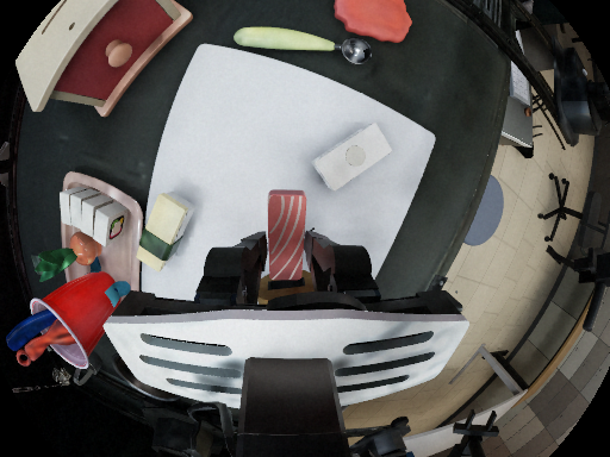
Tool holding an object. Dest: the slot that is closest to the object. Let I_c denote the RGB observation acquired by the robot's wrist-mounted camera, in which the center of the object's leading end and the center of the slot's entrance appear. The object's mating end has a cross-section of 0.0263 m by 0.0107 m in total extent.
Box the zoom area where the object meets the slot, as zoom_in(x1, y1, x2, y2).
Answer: zoom_in(200, 130, 380, 310)
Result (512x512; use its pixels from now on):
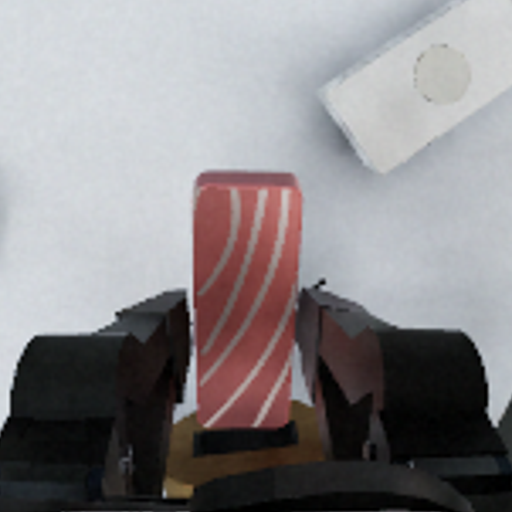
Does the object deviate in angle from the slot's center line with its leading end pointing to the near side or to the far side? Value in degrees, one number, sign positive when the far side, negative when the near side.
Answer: 12
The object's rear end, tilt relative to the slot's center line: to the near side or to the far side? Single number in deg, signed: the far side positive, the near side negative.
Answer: -12
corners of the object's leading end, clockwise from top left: (201, 405), (283, 405), (285, 428), (200, 429)
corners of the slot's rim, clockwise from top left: (199, 433), (290, 422), (293, 444), (197, 455)
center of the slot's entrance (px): (244, 438)
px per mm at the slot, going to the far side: 1.7
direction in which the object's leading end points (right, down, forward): [-0.06, 0.87, 0.49]
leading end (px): (243, 417)
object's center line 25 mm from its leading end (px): (243, 349)
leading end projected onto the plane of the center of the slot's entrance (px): (246, 439)
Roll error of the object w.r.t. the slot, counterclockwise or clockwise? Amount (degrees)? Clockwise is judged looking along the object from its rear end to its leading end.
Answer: 1 degree clockwise
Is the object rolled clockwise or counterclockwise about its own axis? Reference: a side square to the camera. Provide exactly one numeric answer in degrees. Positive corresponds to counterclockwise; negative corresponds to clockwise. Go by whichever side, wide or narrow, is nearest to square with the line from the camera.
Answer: 2
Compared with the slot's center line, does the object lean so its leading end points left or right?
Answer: left
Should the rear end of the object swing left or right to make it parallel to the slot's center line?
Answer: left
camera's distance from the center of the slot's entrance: 20.1 cm
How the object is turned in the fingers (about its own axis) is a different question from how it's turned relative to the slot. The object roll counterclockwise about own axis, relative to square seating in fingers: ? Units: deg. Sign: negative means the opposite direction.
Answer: 1
